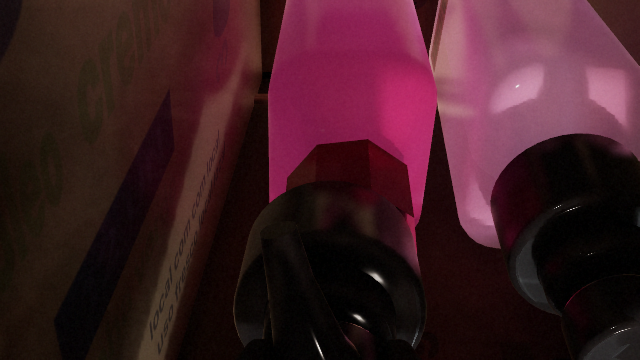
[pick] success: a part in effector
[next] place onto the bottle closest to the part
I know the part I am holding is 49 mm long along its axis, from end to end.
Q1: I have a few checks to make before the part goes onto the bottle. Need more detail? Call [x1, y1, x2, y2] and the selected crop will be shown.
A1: [180, 50, 490, 360]
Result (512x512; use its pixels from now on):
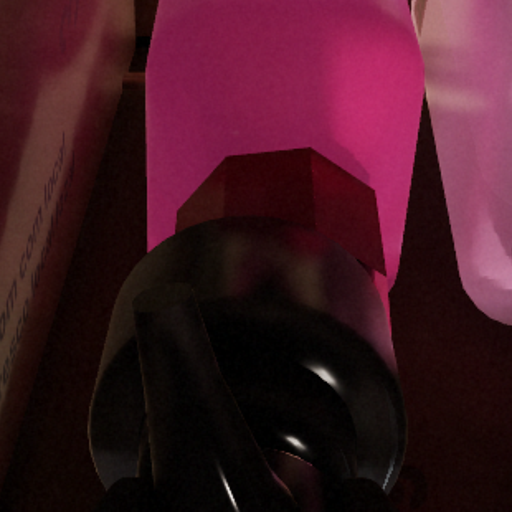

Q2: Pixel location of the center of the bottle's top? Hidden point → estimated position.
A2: (281, 322)

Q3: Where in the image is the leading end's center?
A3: (248, 343)

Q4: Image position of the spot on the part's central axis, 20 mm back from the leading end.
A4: (247, 433)

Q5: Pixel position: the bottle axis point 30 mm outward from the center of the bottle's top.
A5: (284, 505)

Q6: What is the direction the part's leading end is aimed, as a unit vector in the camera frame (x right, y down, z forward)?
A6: [0.02, -0.40, 0.92]

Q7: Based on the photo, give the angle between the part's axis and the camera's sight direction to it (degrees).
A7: 30

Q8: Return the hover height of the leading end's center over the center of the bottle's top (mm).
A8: 4

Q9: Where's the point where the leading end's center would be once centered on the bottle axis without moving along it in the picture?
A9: (281, 342)

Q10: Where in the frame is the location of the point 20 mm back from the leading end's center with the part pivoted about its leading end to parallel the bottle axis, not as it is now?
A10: (246, 462)

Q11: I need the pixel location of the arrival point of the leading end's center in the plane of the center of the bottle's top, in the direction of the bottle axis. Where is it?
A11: (249, 323)

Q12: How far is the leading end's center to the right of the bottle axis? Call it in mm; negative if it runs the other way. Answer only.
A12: -4

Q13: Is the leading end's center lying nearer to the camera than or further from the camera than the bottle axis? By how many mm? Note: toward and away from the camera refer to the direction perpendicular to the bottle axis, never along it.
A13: 0 mm

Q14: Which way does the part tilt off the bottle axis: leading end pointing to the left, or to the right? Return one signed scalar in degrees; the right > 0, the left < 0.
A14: 0

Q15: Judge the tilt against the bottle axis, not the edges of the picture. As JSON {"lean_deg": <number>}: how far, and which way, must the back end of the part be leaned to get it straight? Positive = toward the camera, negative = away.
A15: {"lean_deg": -12}
